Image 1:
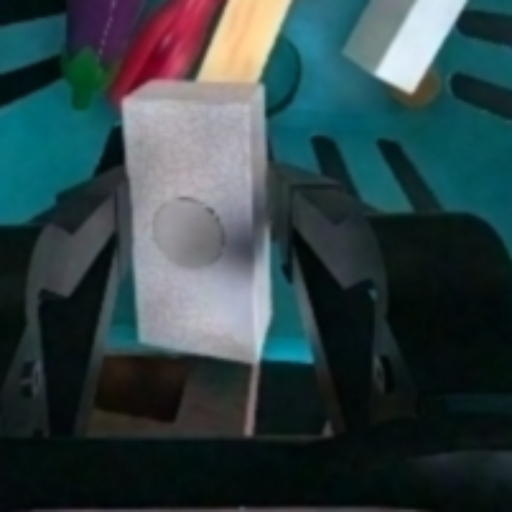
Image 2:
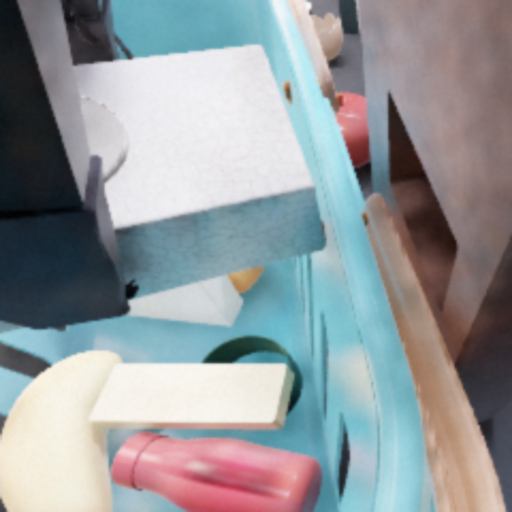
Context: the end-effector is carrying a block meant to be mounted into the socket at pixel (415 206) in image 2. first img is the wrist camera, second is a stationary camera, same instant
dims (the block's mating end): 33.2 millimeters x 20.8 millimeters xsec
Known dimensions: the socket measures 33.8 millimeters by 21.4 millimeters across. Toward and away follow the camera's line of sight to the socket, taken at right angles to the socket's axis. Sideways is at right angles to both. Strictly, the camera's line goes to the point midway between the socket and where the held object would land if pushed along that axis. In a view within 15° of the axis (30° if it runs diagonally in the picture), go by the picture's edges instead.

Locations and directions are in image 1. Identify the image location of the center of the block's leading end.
(206, 329)
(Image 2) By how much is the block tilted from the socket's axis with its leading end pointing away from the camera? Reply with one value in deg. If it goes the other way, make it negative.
+4
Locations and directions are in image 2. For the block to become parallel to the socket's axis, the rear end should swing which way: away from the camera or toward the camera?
Away
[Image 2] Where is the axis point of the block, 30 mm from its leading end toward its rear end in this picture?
(129, 186)
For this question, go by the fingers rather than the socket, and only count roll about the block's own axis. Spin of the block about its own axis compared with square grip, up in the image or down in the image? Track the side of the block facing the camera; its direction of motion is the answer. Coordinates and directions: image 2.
Down
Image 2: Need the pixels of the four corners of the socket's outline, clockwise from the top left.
(387, 86), (458, 246), (441, 314), (389, 182)
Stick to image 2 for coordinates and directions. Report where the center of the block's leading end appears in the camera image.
(296, 154)
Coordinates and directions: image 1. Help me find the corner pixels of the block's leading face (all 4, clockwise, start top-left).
(163, 298), (272, 315), (258, 366), (137, 344)
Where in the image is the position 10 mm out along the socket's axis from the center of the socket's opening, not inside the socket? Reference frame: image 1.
(124, 351)
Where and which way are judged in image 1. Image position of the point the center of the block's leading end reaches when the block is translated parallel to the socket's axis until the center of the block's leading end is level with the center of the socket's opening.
(204, 386)
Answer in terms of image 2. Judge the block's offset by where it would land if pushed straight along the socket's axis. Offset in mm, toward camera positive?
-18.7 mm
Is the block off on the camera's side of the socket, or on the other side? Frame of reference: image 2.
the other side
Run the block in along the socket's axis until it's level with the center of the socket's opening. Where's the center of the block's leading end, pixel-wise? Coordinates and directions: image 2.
(381, 139)
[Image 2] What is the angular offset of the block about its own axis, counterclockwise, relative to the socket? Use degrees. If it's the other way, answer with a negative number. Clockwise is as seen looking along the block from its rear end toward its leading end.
-7
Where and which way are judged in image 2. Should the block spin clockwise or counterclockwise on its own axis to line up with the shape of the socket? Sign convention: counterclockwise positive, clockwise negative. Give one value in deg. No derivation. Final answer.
+7
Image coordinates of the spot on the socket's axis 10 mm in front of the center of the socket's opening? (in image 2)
(360, 218)
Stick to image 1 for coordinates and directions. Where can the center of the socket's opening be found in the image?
(124, 383)
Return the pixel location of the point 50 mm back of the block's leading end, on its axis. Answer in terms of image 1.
(197, 157)
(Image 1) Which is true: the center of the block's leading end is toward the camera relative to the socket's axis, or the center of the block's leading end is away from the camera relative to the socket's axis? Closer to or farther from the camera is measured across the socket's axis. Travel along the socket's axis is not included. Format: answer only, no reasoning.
Toward
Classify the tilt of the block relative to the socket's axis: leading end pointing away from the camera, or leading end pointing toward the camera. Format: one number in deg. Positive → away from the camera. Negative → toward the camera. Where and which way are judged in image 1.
+1
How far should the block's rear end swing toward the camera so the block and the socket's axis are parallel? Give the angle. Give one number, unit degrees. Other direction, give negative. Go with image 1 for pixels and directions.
-1
